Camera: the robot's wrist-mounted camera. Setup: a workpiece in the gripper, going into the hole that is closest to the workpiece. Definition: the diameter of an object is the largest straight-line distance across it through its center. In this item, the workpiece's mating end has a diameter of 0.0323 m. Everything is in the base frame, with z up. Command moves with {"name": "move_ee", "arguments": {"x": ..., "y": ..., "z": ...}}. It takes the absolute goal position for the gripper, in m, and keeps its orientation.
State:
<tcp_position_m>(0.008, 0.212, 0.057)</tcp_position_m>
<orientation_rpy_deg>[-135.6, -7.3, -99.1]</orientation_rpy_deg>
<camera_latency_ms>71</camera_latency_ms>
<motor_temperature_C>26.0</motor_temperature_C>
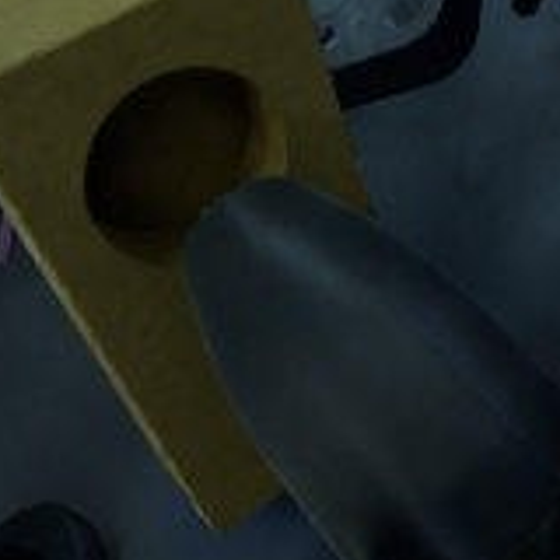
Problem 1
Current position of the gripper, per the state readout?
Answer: (0.008, 0.212, 0.057)
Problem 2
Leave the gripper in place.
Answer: {"name": "move_ee", "arguments": {"x": 0.008, "y": 0.212, "z": 0.057}}
